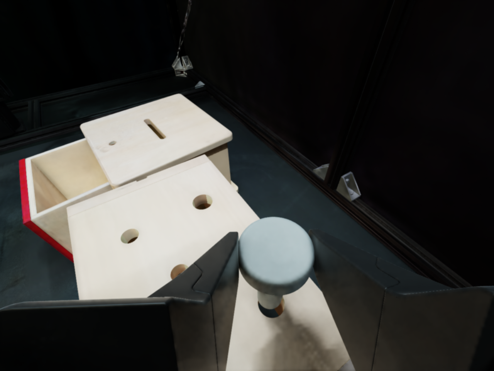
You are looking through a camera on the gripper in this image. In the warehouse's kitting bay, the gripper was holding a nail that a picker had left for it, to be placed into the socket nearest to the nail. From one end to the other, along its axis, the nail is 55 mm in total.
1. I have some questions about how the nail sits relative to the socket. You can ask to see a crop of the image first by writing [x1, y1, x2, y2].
[220, 240, 330, 350]
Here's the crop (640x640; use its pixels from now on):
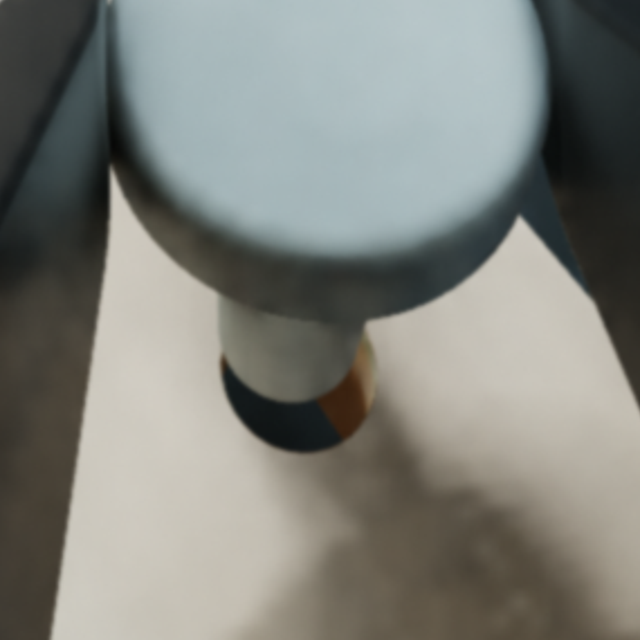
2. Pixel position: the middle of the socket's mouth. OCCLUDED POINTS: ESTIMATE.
[298, 366]
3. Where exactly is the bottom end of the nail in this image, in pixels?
[288, 328]
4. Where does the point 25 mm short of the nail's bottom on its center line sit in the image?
[302, 218]
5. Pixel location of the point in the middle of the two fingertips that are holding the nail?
[288, 9]
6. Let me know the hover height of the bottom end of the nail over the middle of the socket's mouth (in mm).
5.3
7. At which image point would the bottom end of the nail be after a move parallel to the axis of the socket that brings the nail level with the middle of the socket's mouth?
[285, 347]
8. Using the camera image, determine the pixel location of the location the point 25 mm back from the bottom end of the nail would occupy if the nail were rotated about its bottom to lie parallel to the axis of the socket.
[303, 224]
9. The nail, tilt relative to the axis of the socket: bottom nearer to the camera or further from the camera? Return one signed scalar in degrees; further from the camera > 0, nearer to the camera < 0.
-1
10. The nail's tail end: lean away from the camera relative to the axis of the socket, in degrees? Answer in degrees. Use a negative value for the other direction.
1
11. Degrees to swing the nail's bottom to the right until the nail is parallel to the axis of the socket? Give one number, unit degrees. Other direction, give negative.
0
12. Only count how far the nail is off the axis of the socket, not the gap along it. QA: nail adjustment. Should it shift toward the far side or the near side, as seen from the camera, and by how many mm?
Near side, 1.6 mm
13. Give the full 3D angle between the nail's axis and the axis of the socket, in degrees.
1
